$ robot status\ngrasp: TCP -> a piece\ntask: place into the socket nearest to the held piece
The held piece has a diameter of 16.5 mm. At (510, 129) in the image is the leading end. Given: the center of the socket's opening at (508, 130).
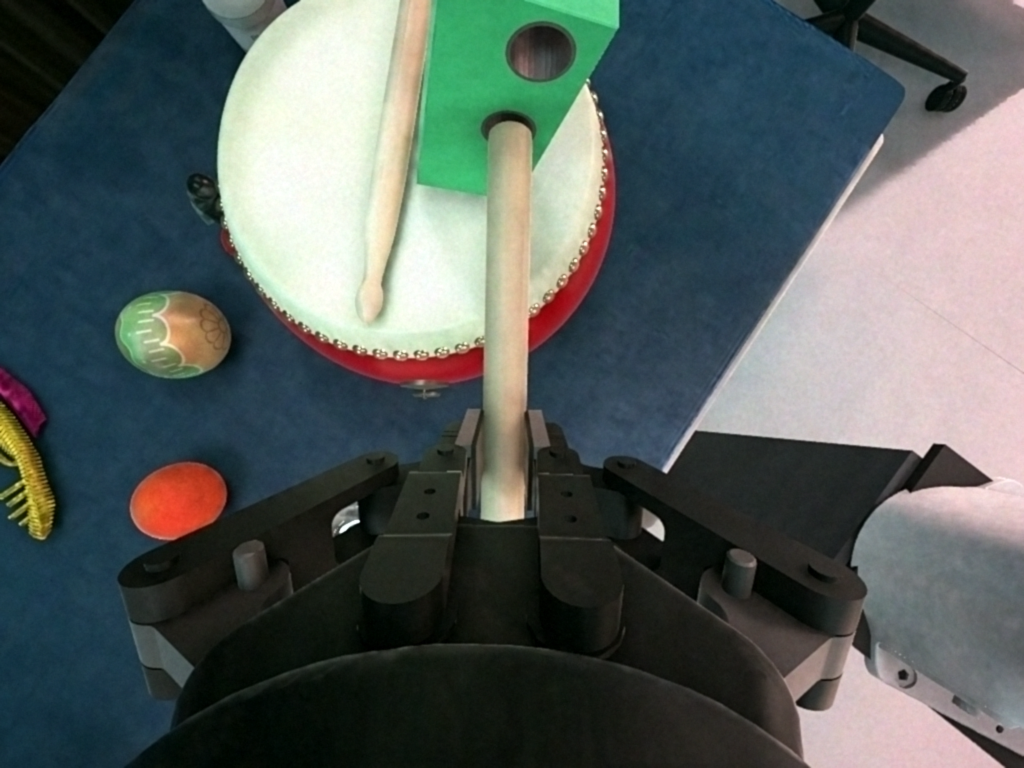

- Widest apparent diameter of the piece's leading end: 40 px
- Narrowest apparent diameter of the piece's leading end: 23 px
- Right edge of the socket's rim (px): (533, 131)
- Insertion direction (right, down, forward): [0.02, -1.00, 0.07]
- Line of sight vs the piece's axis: 60 degrees
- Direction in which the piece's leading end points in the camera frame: [0.02, -1.00, -0.03]
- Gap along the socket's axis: 5.2 mm
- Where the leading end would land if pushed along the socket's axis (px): (510, 116)
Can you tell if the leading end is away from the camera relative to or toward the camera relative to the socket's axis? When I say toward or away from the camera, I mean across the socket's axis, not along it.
Toward
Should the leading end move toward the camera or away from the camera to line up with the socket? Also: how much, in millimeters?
Away, 7.7 mm
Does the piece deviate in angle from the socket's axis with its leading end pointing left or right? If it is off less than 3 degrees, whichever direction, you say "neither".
neither
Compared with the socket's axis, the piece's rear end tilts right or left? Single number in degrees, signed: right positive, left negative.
0
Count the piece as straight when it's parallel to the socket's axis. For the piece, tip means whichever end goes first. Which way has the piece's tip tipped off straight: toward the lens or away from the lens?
Toward the lens, by 6°.
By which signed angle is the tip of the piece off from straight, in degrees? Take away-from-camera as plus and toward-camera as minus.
-6°
